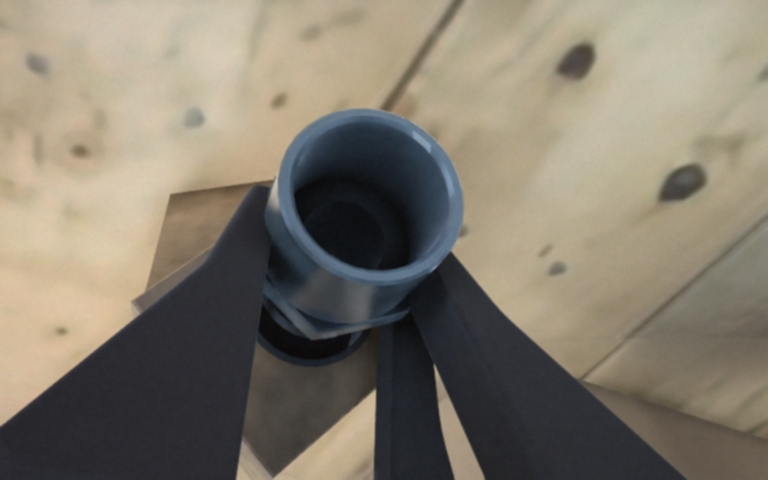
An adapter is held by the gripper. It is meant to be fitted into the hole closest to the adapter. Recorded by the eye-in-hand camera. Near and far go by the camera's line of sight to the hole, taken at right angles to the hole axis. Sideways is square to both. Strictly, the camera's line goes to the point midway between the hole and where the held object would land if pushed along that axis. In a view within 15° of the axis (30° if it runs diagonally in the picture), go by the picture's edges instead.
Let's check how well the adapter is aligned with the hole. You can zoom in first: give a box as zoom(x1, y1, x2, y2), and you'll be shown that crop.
zoom(130, 140, 440, 450)
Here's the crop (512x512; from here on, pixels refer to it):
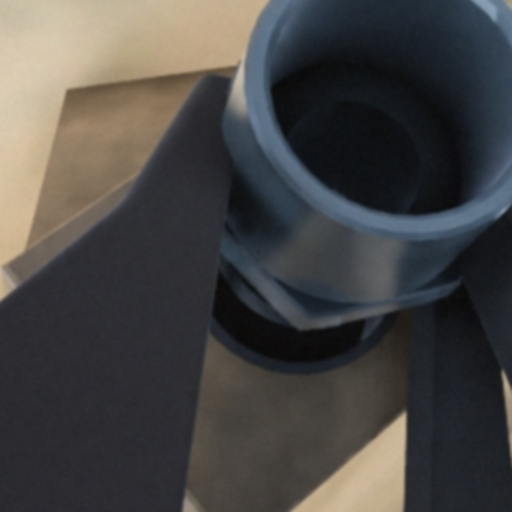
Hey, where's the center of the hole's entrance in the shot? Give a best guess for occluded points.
(297, 262)
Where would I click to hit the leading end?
(306, 237)
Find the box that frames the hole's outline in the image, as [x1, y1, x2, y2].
[195, 167, 396, 362]
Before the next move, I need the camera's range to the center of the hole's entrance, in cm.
14.8 cm
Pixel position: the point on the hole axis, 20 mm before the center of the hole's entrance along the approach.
(332, 201)
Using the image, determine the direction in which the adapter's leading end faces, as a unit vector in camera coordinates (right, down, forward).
[-0.26, 0.34, 0.90]
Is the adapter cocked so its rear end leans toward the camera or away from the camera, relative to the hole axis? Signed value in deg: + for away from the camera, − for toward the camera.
-1
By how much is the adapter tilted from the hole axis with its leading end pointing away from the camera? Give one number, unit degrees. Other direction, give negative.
+1
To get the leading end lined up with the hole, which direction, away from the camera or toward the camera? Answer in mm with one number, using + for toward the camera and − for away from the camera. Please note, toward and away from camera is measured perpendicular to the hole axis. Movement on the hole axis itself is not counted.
+1.8
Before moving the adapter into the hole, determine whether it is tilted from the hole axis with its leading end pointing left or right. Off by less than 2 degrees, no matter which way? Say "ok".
ok
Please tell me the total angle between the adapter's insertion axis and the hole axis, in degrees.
2
